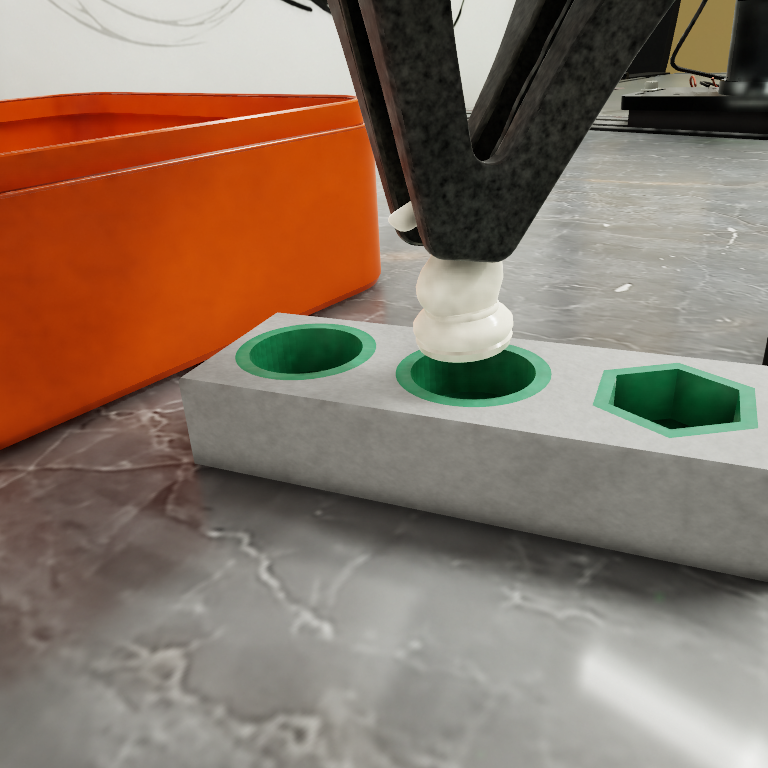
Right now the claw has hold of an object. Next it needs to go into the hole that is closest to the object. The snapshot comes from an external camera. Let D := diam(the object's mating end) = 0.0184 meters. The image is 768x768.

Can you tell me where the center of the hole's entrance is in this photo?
[472, 370]
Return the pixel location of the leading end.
[464, 343]
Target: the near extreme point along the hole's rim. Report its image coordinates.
[472, 399]
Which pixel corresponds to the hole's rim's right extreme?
[535, 370]
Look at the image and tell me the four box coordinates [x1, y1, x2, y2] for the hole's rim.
[410, 346, 535, 399]
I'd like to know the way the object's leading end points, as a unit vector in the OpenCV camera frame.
[0.12, 0.89, 0.45]
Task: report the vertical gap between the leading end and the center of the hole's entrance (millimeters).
6 mm
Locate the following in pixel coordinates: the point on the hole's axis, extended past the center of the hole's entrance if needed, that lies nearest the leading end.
[472, 343]
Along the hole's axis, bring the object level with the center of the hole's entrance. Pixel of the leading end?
[464, 370]
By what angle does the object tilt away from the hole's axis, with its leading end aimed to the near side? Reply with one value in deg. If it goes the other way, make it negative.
-0.9
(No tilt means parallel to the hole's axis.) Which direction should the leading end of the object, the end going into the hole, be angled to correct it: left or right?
left
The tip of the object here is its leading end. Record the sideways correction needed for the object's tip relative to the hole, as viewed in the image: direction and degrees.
Left, 3.8°
